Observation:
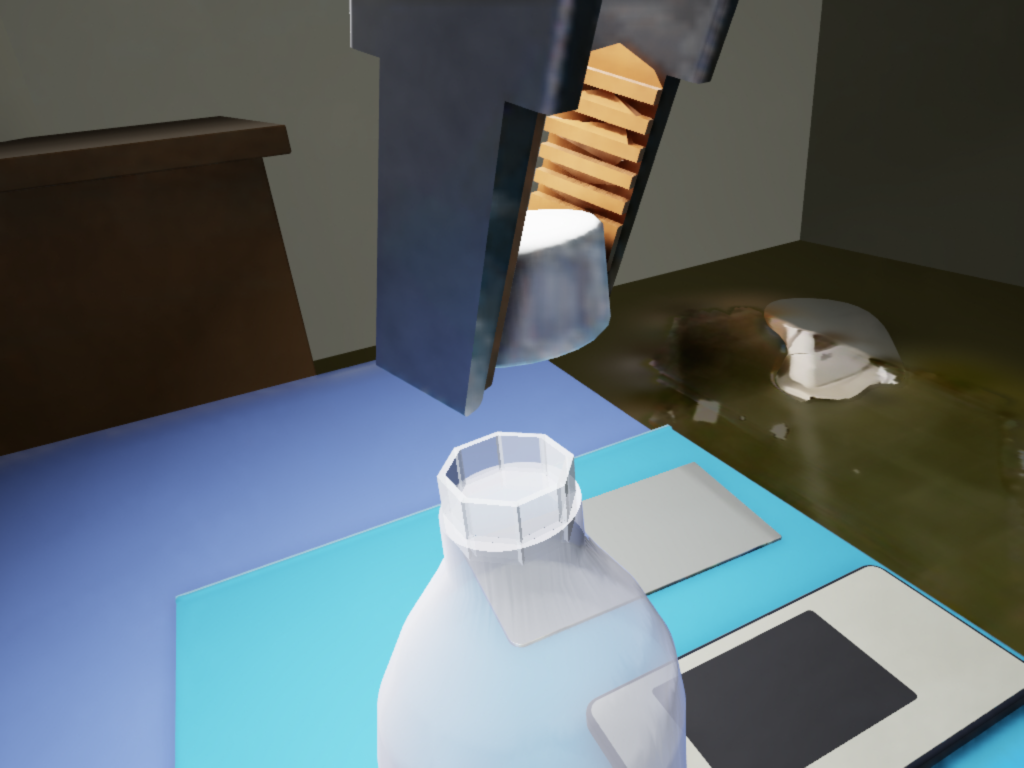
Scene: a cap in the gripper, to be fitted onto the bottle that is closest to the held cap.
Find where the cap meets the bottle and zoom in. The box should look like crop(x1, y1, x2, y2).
crop(330, 230, 740, 640)
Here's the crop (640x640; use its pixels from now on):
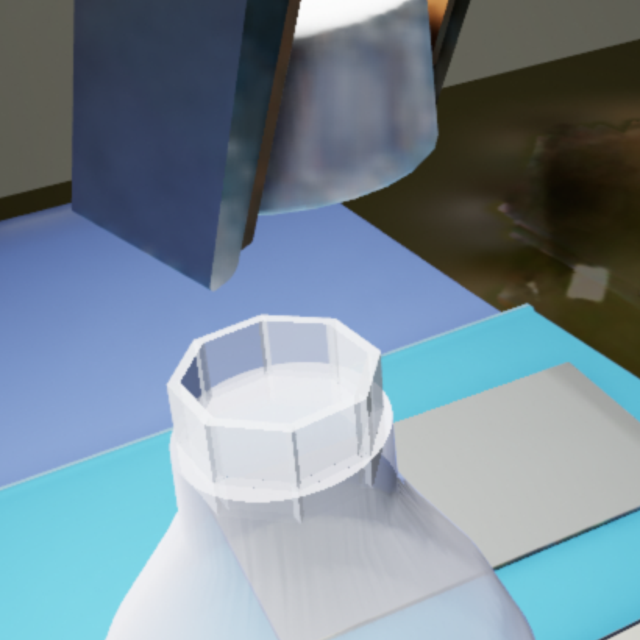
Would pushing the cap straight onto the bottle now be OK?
No. Tilt the cap's top 2 deg right, pivoting on its bottom. Move the cap 3.8 mm left and 3.6 mm farther from the camera. Then push it straight on.
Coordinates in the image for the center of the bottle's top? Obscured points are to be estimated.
[274, 367]
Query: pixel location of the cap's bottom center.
[287, 159]
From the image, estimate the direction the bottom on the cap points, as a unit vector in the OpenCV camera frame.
[0.14, 0.90, 0.40]
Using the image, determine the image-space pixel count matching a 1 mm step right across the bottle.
8.8
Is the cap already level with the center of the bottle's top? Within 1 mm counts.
No
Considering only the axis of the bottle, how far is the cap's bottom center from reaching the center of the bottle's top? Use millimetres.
26.3 mm
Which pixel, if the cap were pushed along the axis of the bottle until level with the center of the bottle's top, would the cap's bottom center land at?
[310, 380]
